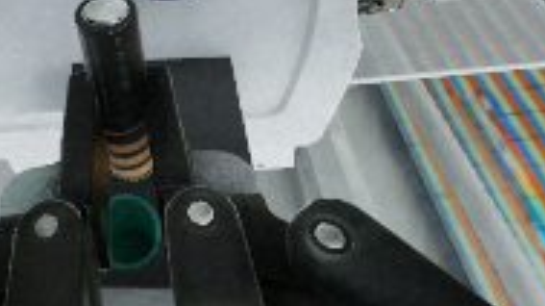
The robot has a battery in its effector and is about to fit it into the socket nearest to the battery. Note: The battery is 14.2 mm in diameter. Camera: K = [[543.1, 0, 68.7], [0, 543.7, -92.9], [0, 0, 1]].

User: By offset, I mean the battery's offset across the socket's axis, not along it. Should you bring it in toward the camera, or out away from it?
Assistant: In toward the camera
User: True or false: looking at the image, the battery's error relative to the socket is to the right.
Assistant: True
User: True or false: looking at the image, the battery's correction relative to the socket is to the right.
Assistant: False
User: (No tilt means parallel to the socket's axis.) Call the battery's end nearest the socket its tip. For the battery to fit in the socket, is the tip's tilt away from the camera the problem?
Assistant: No
